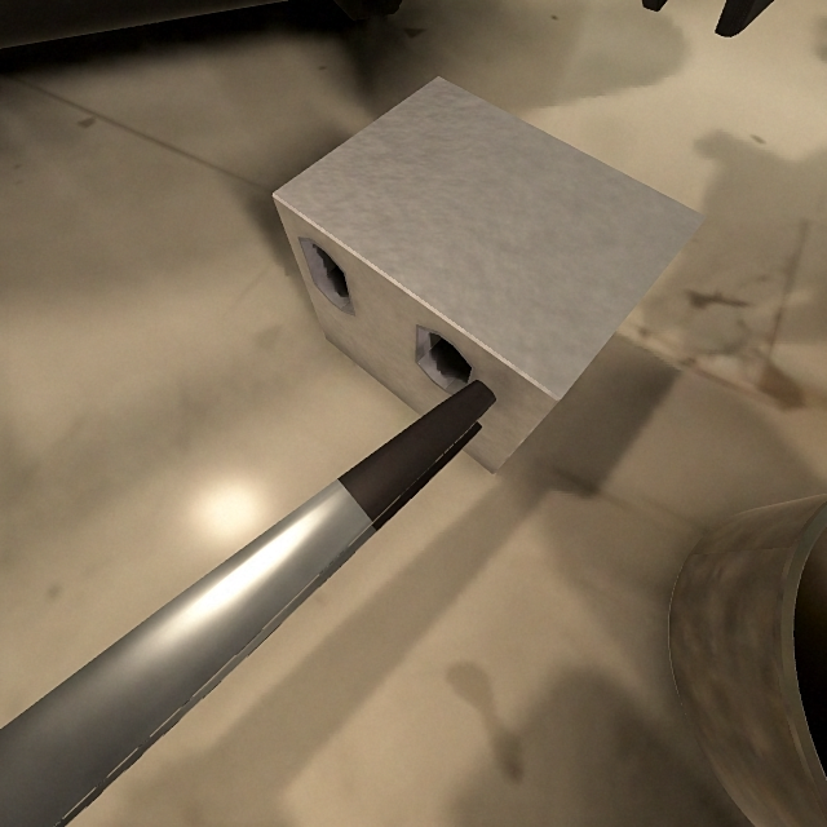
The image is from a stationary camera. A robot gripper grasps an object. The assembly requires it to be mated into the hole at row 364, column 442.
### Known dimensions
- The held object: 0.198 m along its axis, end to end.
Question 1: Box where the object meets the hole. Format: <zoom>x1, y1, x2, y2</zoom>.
<zoom>210, 210, 720, 720</zoom>
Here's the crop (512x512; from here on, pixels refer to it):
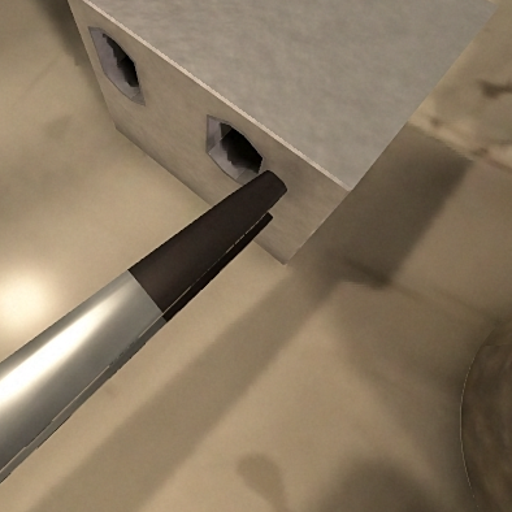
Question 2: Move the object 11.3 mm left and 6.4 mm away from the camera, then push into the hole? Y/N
No. Swing the object's back end 8° right, pivoting on its leading end. Then make that move, and slide it straight in.
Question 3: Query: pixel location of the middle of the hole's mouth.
(232, 155)
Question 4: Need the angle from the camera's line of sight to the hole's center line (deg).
66°
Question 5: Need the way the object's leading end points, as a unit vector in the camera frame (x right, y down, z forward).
[0.75, -0.59, 0.29]
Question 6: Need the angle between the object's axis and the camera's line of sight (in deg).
65°
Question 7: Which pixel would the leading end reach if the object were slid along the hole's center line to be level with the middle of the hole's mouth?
(282, 182)
